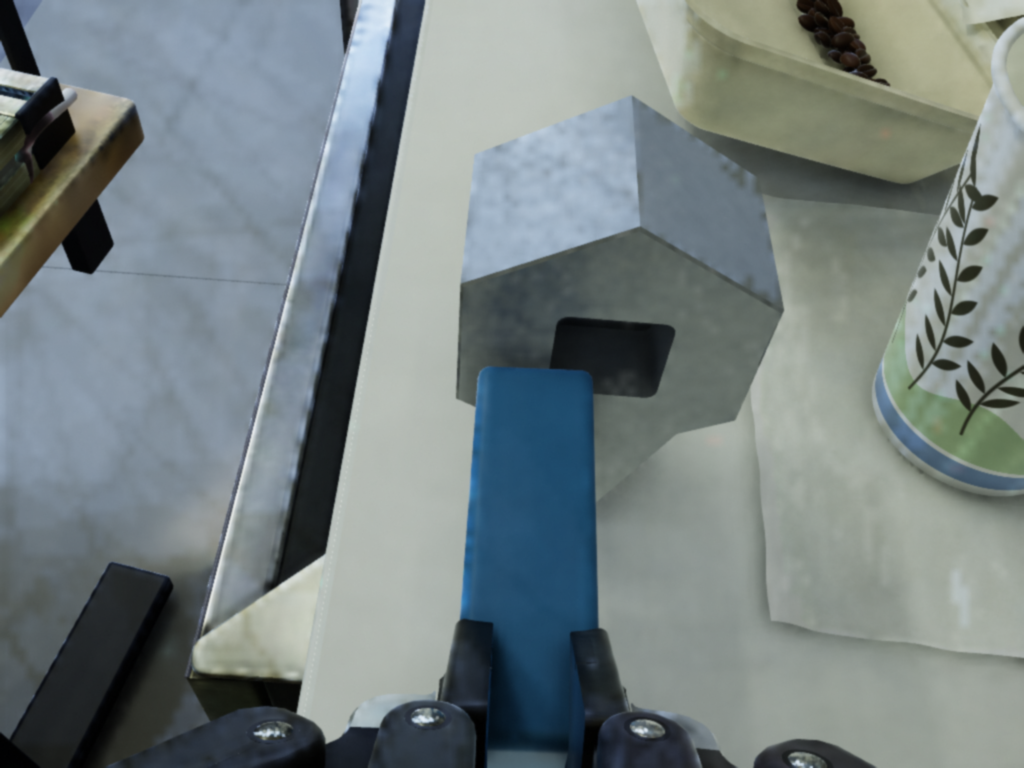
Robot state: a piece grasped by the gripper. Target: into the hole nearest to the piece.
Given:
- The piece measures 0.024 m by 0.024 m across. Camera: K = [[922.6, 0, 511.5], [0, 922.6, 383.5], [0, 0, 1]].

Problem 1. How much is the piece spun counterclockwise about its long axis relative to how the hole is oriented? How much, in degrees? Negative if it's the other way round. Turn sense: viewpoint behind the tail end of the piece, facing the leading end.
3

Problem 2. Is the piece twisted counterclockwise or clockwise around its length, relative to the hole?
Counterclockwise

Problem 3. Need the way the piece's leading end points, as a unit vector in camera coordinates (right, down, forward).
[0.04, -0.78, 0.62]

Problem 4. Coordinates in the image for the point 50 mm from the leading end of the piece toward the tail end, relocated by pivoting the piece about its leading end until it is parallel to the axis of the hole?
(526, 613)

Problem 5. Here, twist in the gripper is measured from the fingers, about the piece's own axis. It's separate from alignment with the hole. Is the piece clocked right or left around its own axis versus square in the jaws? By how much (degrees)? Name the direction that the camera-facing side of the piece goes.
Left, 1°

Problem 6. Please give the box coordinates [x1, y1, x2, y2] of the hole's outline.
[545, 315, 677, 398]

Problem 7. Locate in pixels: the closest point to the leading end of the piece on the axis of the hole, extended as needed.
(609, 388)

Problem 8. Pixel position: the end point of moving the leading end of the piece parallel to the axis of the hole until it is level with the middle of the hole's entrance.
(534, 369)

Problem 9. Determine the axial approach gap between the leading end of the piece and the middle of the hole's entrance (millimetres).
8 mm

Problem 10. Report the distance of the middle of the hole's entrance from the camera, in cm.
20.4 cm

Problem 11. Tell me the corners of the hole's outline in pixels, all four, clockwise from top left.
(557, 315), (677, 325), (654, 398), (545, 390)

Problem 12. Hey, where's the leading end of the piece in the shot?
(533, 398)

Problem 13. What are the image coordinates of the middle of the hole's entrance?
(608, 359)

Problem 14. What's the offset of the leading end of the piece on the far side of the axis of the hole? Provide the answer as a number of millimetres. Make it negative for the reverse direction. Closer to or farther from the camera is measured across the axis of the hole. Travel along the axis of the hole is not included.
4

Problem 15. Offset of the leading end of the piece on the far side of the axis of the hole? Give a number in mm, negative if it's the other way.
4

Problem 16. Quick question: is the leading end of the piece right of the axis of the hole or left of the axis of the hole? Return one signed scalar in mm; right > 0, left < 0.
-16

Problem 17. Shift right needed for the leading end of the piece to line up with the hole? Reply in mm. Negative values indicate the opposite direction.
16
